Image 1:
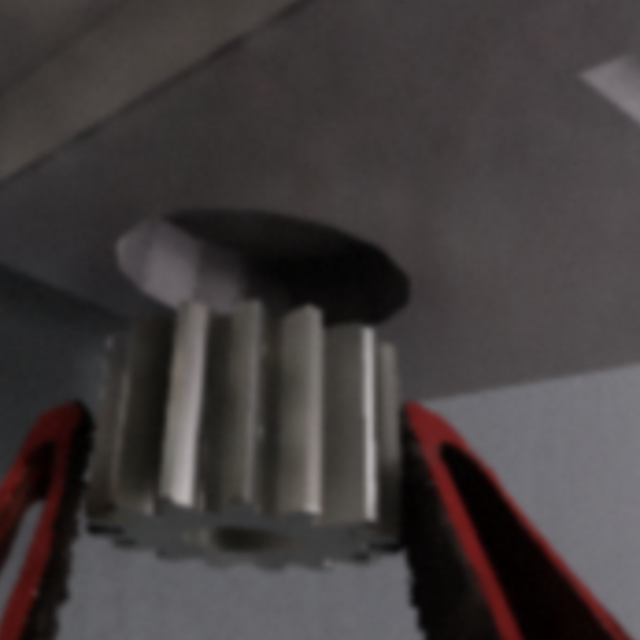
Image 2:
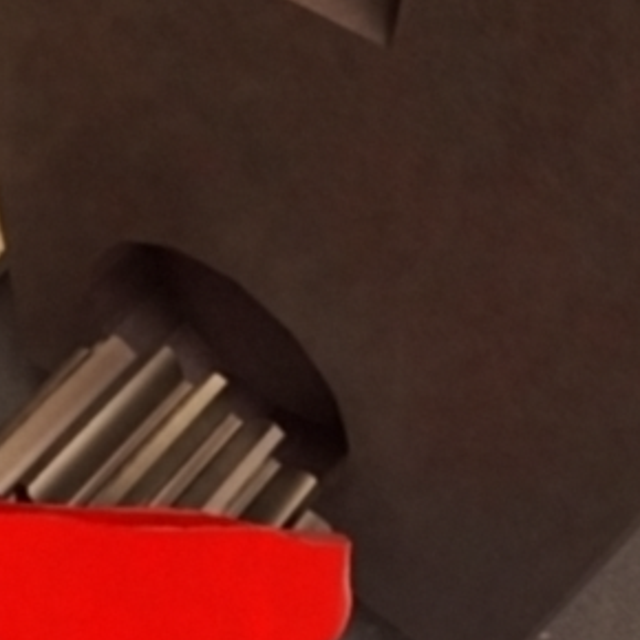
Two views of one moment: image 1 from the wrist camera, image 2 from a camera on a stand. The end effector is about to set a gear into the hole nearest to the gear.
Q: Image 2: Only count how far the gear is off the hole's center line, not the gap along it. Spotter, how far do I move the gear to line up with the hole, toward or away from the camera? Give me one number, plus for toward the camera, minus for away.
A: +3.8 mm
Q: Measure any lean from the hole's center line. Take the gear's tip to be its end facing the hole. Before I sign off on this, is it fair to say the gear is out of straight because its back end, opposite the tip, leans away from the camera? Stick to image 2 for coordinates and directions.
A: No
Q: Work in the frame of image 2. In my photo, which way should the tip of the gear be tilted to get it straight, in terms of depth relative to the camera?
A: Toward the camera
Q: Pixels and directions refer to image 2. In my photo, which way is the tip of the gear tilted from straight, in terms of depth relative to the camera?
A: Away from the camera
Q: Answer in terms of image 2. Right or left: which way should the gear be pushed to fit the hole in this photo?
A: It should be pushed to the left.
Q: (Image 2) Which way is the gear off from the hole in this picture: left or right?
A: right
